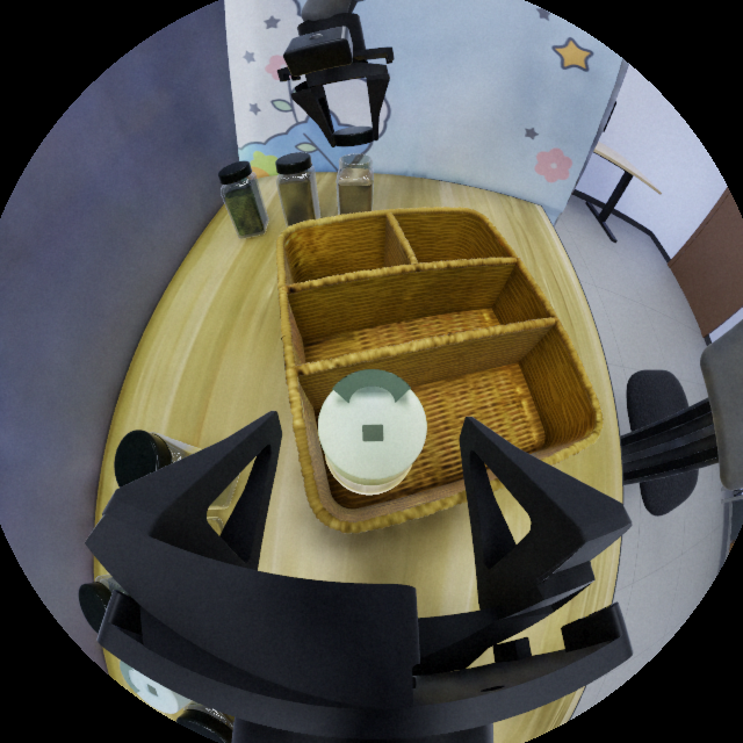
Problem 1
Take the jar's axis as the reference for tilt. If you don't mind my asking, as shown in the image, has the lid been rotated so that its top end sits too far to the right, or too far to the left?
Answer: Its top end sits 7° too far to the left.
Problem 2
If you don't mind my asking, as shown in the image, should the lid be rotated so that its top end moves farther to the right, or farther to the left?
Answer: Its top end should move 7° farther to the right.
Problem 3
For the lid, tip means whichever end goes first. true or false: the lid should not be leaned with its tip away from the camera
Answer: false
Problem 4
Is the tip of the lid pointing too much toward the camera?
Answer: Yes
